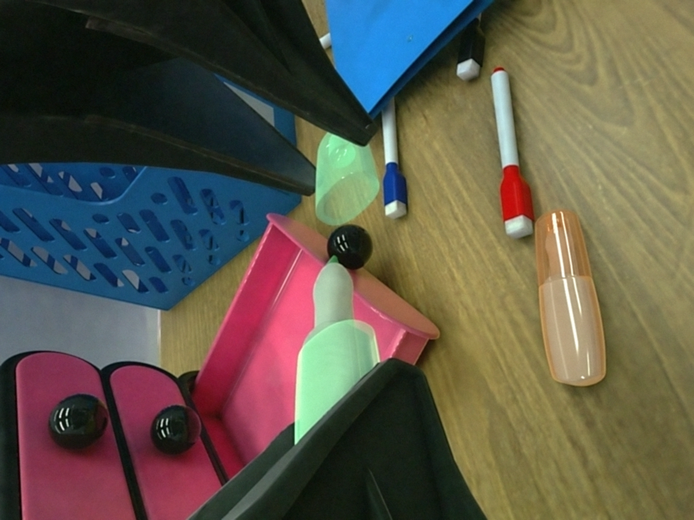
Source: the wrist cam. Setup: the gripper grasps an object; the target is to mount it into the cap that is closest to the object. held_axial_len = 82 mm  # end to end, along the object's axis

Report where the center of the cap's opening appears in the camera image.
x=347, y=199

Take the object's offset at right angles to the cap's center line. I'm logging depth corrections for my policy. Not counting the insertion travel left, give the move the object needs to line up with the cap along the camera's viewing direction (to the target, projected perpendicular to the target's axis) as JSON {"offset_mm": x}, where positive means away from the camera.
{"offset_mm": -9}

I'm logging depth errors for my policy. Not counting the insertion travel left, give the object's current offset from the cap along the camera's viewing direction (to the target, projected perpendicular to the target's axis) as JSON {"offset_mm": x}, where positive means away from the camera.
{"offset_mm": 9}

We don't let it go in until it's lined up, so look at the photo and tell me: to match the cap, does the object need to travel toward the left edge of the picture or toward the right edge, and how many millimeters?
Toward the right edge, 7 mm

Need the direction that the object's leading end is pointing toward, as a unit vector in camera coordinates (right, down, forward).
[-0.05, -0.71, 0.70]

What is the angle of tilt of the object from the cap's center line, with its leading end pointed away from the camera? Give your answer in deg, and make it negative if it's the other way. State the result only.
1

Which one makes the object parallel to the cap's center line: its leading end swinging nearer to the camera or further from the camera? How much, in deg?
1° nearer

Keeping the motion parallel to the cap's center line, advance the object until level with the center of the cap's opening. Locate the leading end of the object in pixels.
x=328, y=222

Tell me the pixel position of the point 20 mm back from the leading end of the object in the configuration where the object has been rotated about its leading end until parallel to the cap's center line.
x=334, y=307
